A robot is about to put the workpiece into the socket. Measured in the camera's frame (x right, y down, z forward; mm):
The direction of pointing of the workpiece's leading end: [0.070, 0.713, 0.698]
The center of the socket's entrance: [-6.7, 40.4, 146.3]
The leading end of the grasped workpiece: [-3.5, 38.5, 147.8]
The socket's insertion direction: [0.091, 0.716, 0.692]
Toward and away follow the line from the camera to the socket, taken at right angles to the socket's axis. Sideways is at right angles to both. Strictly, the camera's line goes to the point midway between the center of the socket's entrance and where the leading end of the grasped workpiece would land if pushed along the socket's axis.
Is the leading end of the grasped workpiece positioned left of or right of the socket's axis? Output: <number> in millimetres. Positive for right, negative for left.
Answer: 3.6

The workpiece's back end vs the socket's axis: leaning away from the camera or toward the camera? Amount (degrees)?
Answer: 1 degree toward

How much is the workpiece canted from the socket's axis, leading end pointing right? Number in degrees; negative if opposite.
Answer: -1

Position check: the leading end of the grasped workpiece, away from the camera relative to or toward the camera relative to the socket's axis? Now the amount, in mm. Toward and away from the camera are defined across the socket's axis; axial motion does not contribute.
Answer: 1.6 mm away
